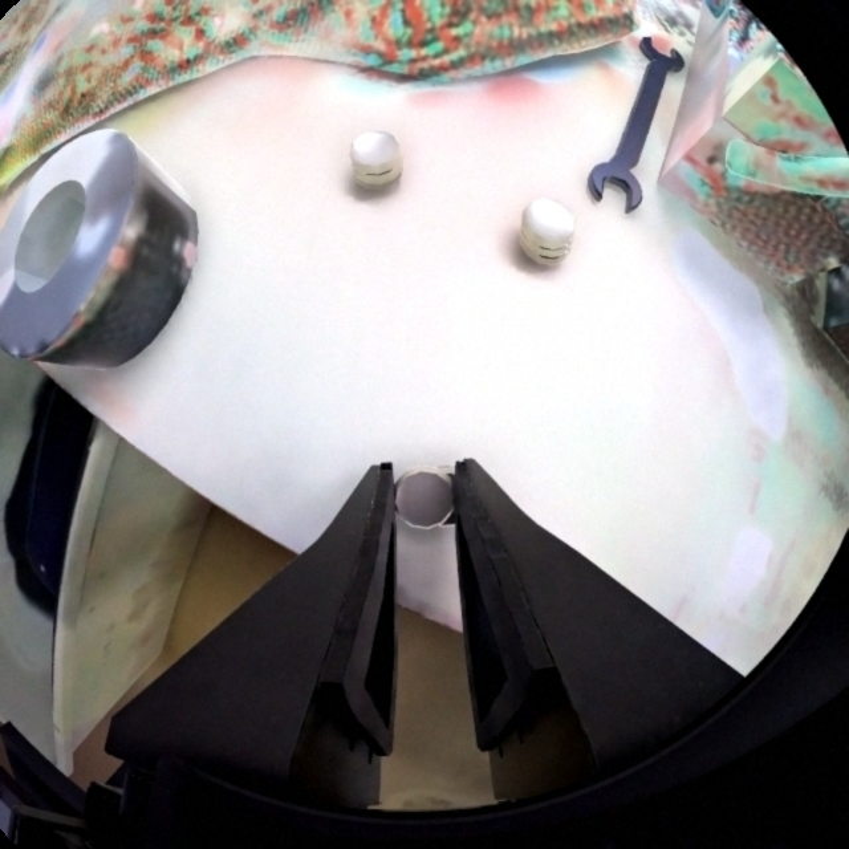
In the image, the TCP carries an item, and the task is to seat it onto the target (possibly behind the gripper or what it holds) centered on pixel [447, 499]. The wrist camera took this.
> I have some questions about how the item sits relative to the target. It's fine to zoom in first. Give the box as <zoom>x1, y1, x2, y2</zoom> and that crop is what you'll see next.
<zoom>310, 410, 490, 590</zoom>
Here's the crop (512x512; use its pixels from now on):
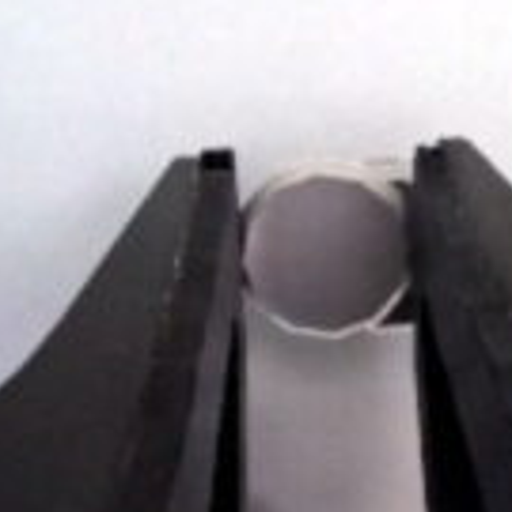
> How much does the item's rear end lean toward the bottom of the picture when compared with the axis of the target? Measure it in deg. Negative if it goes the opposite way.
+3
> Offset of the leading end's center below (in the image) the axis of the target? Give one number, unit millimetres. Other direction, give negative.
-1.7
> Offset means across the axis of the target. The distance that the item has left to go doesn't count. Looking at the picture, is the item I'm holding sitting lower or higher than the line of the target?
higher
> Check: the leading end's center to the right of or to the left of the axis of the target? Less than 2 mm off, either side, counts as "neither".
left
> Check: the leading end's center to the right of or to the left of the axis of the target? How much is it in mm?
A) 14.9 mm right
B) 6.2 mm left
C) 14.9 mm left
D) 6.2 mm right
B
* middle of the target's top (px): (390, 254)
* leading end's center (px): (324, 242)
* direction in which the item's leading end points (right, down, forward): [-0.02, -0.07, 1.00]
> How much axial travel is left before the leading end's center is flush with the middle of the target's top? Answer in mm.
Unclear from nearly end-on: about 0 to 11 mm. A look from the side would help.
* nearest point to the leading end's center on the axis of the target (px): (392, 260)
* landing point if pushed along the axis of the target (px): (324, 236)
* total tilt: 3 degrees
